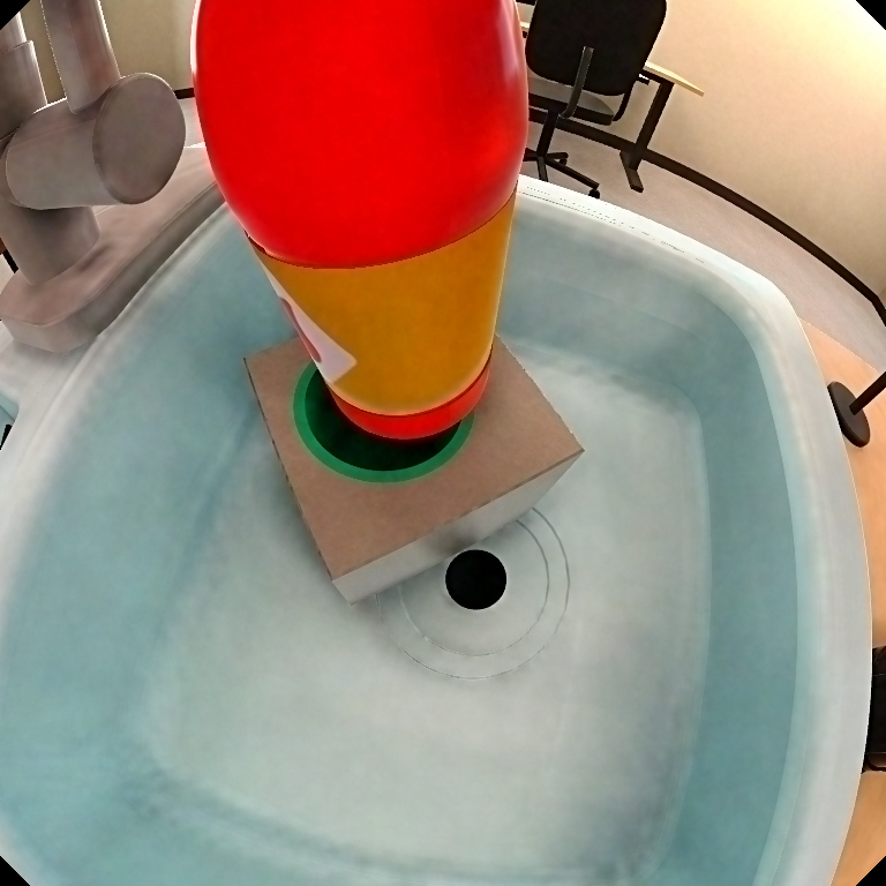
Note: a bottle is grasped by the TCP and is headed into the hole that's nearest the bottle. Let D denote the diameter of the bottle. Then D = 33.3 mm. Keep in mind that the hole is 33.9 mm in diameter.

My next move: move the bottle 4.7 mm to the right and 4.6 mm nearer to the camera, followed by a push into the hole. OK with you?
Not yet. That move goes the wrong way. Tilt the bottle's tail end 8 degrees to the right and 9 degrees further from the camera, pivoting on its lower end. Shift the bottle 4.7 mm to the left and 4.6 mm nearer to the camera. Then slide it straight in.
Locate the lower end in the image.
[408, 366]
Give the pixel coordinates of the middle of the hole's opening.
[384, 397]
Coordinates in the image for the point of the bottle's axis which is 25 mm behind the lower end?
[394, 289]
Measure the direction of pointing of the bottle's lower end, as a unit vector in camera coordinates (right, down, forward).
[0.01, 0.32, 0.95]
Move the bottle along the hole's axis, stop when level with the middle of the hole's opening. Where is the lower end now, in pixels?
[406, 381]
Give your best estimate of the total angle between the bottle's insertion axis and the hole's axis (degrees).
12 degrees
